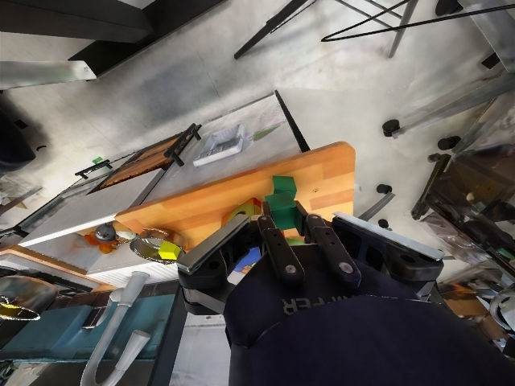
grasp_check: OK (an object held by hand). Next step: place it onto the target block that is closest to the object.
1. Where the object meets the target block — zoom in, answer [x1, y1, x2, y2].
[230, 150, 330, 250]
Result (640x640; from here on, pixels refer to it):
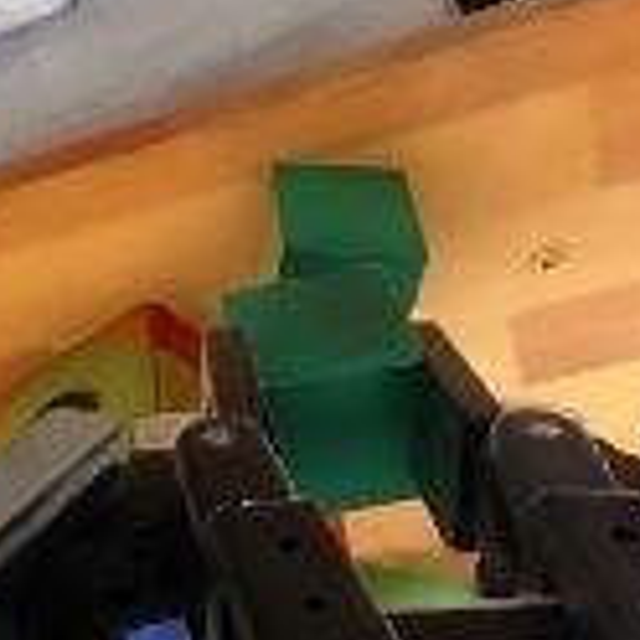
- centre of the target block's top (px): [343, 306]
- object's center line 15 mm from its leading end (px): [323, 393]
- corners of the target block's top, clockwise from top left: [282, 247], [432, 255], [398, 359], [262, 352]
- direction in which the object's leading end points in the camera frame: [-0.08, -0.52, 0.85]
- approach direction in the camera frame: [0.00, -0.67, 0.74]
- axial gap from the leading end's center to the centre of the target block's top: 18.7 mm
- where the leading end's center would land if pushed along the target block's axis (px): [297, 275]
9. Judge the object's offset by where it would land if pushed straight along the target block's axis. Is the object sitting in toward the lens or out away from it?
in
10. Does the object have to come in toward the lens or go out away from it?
out
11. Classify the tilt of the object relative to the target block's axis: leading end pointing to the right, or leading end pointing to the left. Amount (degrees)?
6° left
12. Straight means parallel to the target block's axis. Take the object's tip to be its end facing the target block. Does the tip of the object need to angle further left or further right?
Further right
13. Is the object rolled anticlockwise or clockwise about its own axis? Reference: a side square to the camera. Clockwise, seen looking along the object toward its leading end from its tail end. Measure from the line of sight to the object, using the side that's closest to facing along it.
clockwise
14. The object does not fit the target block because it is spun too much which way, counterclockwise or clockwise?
counterclockwise
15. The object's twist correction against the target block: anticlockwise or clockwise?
The twist correction is clockwise.
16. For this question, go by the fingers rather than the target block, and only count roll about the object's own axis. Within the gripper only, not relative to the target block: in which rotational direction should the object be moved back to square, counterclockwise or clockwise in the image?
Clockwise
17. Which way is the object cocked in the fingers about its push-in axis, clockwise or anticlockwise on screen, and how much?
anticlockwise, 9°
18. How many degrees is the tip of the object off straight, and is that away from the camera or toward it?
10°, away from the camera
